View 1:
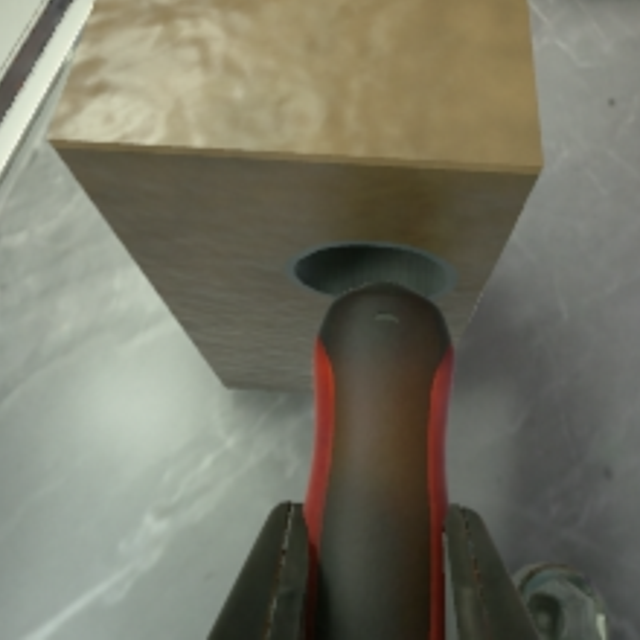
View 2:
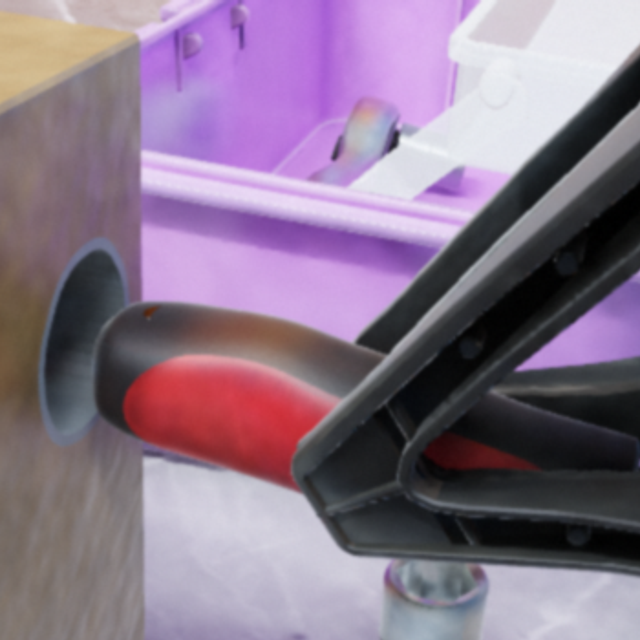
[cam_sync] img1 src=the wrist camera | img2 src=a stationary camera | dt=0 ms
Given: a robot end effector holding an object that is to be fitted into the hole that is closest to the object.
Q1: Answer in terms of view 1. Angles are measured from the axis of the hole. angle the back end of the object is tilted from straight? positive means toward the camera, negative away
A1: -6°

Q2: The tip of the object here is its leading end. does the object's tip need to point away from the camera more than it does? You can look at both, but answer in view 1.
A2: yes

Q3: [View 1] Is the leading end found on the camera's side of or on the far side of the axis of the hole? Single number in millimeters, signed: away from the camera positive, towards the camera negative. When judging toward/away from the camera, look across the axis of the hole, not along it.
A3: 2.3

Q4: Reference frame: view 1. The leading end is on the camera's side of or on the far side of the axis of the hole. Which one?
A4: Far side

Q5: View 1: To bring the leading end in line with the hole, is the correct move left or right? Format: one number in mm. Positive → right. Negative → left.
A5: -2.3

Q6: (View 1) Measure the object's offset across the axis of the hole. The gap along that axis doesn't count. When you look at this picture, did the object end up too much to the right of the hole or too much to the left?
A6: right
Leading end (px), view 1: [386, 287]
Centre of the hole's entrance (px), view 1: [371, 276]
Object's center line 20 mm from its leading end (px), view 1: [379, 435]
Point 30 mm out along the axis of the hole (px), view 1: [359, 509]
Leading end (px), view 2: [102, 352]
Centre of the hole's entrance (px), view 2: [87, 342]
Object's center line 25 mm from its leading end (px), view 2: [292, 407]
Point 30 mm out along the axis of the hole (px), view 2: [322, 386]
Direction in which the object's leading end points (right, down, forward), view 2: [-0.96, -0.28, 0.04]
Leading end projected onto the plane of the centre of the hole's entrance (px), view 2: [96, 351]
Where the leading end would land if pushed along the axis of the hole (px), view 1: [386, 282]

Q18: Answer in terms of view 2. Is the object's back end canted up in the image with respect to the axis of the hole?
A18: No
